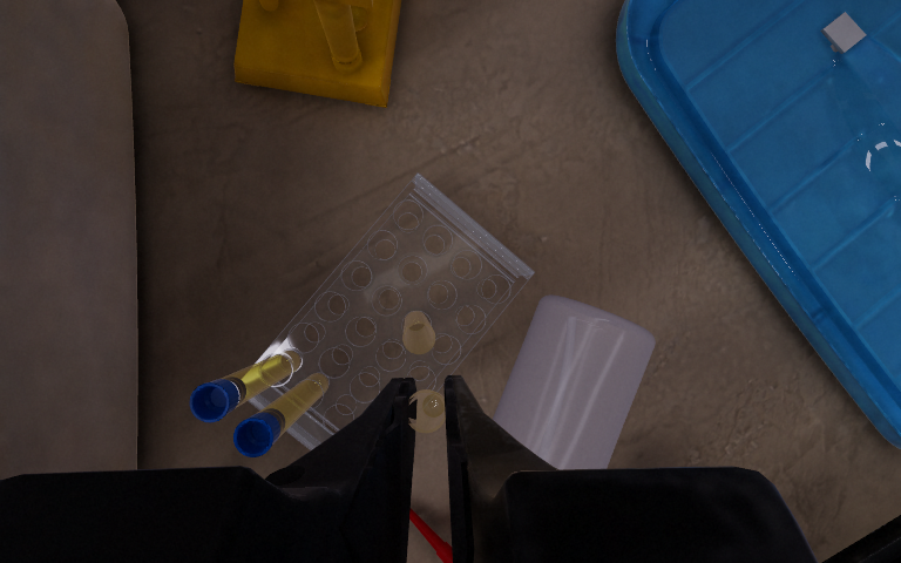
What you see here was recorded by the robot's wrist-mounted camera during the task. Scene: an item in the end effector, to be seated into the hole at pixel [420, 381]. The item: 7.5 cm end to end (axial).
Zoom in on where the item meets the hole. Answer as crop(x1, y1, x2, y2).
crop(370, 320, 510, 460)
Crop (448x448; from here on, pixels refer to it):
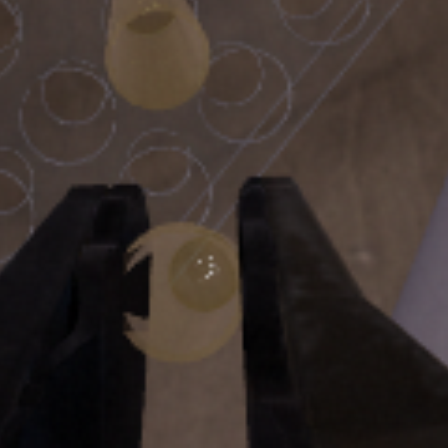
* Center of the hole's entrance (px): (163, 195)
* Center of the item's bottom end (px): (205, 273)
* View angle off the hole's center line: 11.7°
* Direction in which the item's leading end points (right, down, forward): [0.00, 0.24, 0.97]
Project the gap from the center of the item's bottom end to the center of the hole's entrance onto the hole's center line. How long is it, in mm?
Unclear from nearly end-on: about 6 to 29 mm. A look from the side would help.
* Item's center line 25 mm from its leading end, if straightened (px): (217, 326)
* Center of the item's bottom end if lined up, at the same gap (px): (165, 212)
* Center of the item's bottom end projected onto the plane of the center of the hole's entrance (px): (201, 253)
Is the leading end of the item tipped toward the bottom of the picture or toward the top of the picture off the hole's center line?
Down
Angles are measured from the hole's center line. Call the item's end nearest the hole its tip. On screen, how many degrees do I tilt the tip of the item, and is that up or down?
13.2°, up
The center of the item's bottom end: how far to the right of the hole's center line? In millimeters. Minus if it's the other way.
6
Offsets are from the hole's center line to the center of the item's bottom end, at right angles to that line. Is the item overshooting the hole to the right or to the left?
right
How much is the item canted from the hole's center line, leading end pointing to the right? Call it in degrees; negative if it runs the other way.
5.0
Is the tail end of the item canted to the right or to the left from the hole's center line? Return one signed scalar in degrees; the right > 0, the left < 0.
-5.0
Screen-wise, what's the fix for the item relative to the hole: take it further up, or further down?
Take it further up on the screen.
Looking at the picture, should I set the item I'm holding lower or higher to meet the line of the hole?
higher
